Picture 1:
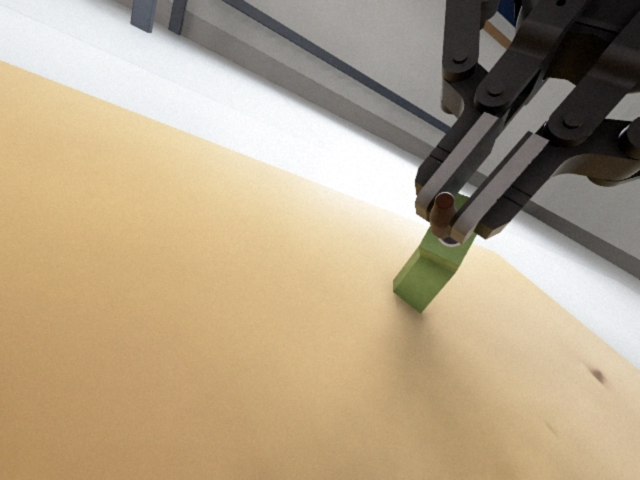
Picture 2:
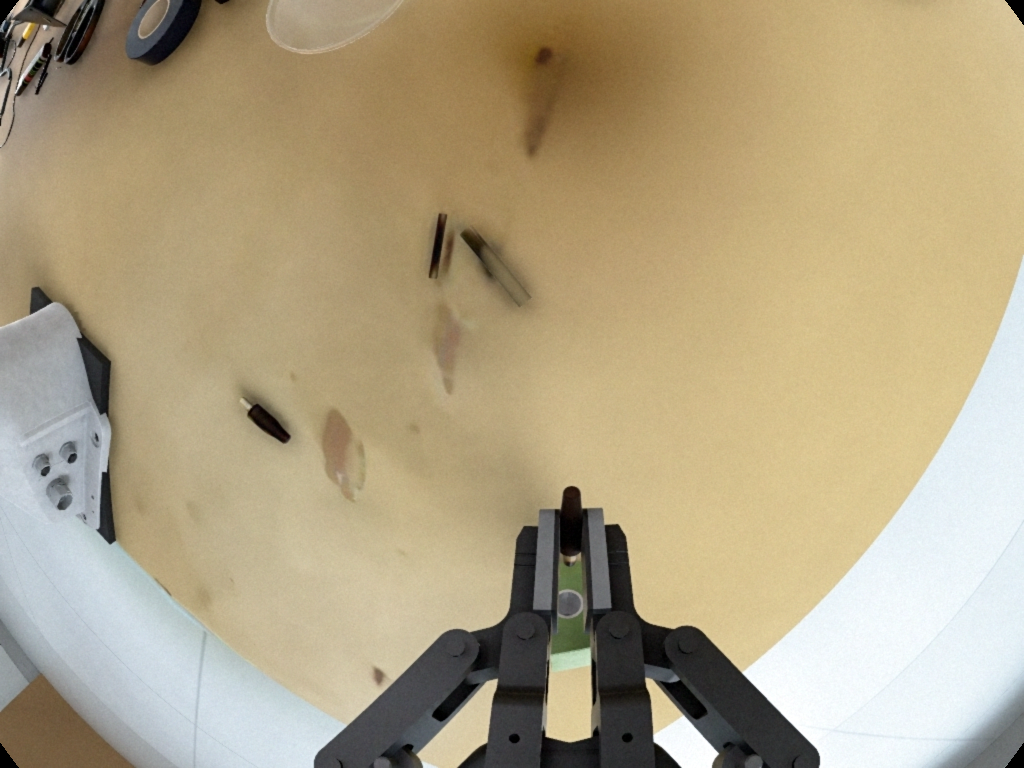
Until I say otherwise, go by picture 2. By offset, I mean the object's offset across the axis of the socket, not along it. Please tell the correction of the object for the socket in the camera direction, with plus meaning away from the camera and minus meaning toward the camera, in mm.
-8 mm
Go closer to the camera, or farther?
Closer.
